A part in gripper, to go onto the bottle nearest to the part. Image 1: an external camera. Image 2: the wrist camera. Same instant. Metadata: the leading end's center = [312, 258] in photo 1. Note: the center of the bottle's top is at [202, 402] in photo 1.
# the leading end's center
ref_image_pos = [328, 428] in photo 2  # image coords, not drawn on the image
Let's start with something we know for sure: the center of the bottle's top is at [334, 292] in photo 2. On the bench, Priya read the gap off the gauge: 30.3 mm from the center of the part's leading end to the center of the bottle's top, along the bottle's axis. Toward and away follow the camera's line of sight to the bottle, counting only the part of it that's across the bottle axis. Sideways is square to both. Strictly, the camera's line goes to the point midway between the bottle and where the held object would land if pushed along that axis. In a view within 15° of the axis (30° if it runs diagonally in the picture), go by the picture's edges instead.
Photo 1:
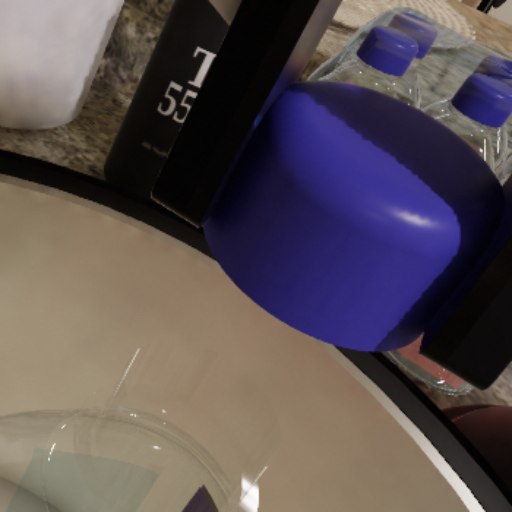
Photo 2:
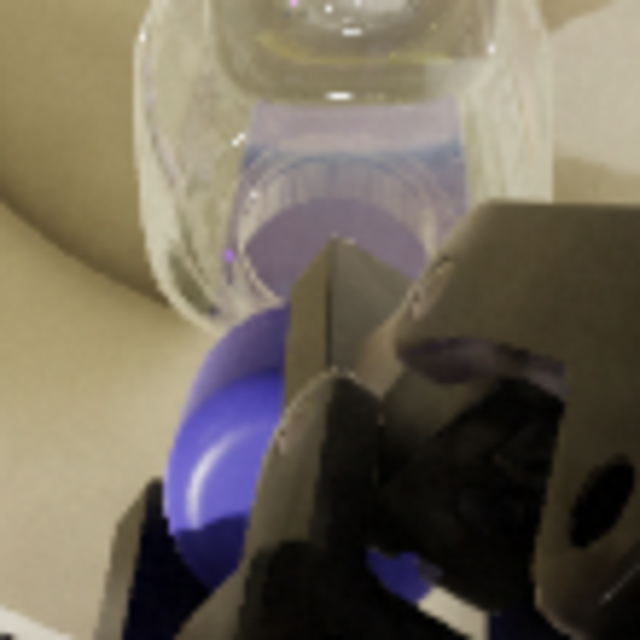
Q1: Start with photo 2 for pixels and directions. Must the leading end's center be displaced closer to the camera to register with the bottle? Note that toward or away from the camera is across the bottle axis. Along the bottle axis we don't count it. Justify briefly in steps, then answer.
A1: Photo 2: leading end at [328, 428], bottle at [334, 292]
Photo 1: leading end at [312, 258], bottle at [202, 402]
Let g be the gap along the axis, d the offset away from photo 2's camera, and s the offset to the right in photo 2
s ≈ 0.2 mm
In photo 2 it looks 14.9 mm out along the axis: 0.43 g + 0.9 d = 14.9
In photo 1 it looks 23.9 mm out along the axis: 0.76 g + 0.35 d + 0.55 s = 23.9
Solving: g = 30.4 mm, d = 2.1 mm
Final answer: yes
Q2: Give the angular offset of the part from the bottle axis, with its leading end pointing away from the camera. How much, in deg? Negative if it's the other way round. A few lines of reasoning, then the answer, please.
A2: Leading end at [328, 428]
10 mm back along its center line: [319, 473]
If it were straight, that would be at [325, 476]
The difference has a component of 2.8 px closer to the camera
At about 8.29 px/mm, that's 2.8 / 8.29 = 0.3 mm
Its rear end leans asin(0.3 / 10) = 2° that way, so its leading end points farther from the camera
Final answer: +2
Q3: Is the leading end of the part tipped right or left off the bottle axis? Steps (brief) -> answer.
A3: Leading end at [328, 428]
10 mm back along its center line: [319, 473]
If it were straight, that would be at [325, 476]
The difference has a component of 7.1 px left
At about 9.66 px/mm, that's 7.1 / 9.66 = 0.7 mm
Its rear end leans asin(0.7 / 10) = 4° that way, so its leading end points right
Final answer: right
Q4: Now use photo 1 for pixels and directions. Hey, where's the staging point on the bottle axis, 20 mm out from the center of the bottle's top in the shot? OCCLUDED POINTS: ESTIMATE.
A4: [262, 310]
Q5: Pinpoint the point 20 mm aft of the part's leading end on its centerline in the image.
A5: [394, 139]
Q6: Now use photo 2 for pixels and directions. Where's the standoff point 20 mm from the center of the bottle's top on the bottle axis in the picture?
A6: [330, 366]
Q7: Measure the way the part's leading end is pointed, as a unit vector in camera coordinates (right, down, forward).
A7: [0.20, -0.35, 0.91]
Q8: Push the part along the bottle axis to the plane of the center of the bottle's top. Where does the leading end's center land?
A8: [334, 308]
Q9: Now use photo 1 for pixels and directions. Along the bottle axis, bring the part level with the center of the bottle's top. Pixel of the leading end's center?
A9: [215, 404]
